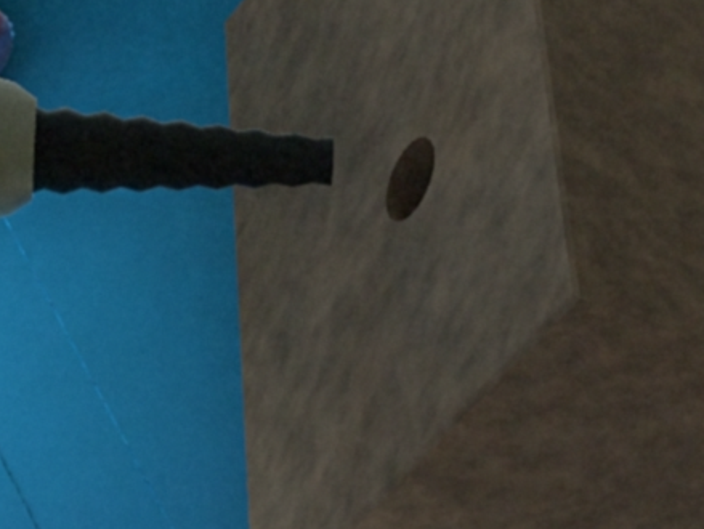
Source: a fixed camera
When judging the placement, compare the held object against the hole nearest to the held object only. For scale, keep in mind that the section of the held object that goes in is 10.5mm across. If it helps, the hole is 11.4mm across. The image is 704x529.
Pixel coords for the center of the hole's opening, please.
(410, 179)
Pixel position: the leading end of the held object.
(332, 161)
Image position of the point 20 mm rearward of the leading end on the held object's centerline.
(175, 155)
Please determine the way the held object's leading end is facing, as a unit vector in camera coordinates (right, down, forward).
[1.00, 0.04, 0.09]
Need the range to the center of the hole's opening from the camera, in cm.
46.8 cm
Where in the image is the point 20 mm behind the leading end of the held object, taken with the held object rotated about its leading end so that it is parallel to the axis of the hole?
(197, 109)
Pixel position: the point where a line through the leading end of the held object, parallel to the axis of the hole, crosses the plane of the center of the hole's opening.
(378, 179)
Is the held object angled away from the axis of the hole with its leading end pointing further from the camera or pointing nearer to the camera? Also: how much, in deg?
21° nearer
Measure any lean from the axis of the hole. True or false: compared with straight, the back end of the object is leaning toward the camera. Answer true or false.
false
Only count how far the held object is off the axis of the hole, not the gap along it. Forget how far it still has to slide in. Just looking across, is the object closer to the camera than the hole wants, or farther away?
farther away
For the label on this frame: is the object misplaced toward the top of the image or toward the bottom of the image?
Bottom
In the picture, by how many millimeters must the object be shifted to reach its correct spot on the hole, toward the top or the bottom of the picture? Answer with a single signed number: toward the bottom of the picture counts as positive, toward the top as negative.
-1.5 mm
